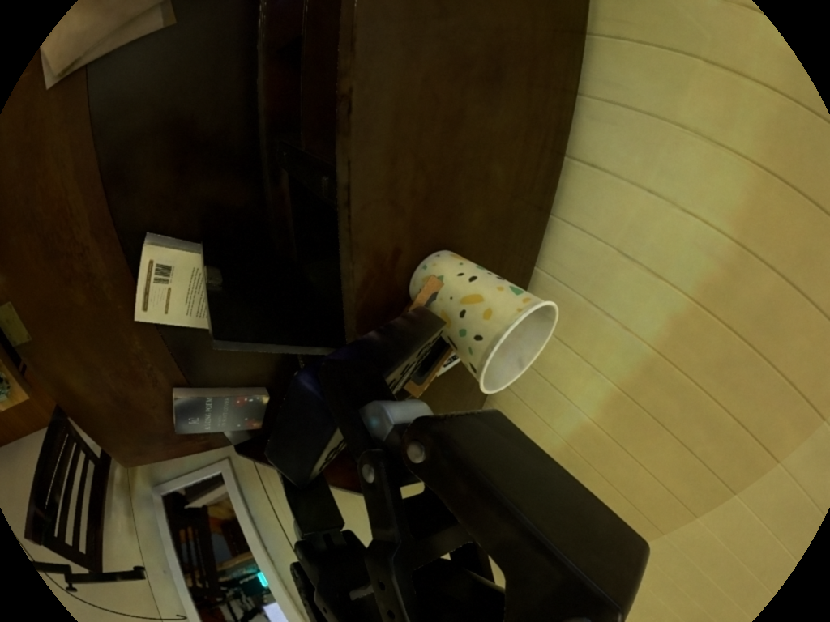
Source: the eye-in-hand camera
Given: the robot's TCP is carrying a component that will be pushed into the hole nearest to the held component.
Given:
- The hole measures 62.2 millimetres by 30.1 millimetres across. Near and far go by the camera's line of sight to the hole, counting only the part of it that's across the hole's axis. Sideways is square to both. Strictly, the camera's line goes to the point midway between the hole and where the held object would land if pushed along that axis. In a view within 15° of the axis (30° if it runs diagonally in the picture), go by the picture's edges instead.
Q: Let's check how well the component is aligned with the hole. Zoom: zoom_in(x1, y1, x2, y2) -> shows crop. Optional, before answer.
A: zoom_in(260, 240, 510, 490)
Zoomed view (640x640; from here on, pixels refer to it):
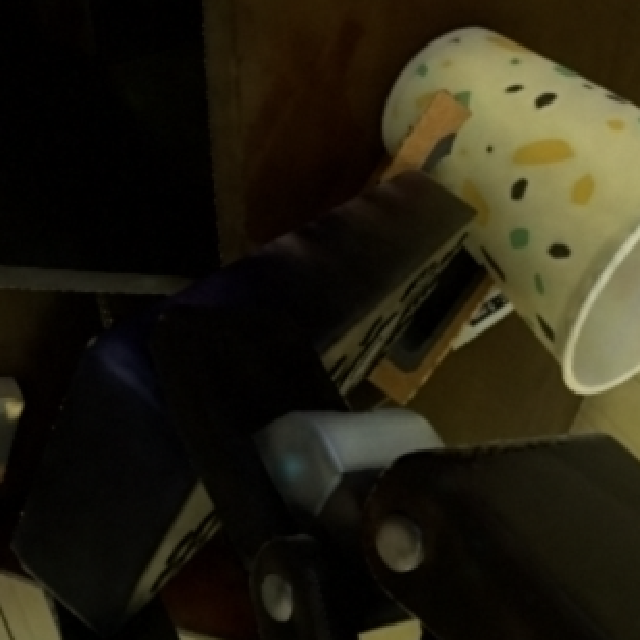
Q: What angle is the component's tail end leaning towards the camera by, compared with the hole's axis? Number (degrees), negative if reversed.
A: -5
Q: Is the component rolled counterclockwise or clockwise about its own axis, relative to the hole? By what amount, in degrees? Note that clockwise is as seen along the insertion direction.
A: 1° counterclockwise
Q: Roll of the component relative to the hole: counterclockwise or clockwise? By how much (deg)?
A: 1° counterclockwise
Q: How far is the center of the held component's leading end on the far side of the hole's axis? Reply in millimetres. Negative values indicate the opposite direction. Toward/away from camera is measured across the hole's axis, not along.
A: 2
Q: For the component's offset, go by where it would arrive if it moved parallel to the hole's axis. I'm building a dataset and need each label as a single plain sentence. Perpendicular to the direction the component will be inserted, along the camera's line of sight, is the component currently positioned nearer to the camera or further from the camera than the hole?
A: It is positioned further from the camera.
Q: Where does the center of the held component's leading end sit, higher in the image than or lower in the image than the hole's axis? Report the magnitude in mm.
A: 3 mm higher
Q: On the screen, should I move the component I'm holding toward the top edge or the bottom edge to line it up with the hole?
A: bottom
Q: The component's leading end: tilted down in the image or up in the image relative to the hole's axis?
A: up
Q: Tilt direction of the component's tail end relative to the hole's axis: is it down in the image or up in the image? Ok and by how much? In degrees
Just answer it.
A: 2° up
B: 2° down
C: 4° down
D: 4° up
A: C
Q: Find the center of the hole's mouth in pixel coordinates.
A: (429, 255)
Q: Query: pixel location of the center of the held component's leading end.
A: (400, 262)
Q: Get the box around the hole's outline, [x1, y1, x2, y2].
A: [342, 148, 524, 356]
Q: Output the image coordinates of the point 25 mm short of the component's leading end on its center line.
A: (369, 288)
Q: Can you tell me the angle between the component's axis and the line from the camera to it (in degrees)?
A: 26
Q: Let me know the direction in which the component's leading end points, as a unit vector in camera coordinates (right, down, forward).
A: [0.33, -0.19, 0.92]
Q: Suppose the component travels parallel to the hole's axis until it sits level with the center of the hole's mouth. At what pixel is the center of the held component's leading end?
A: (420, 251)
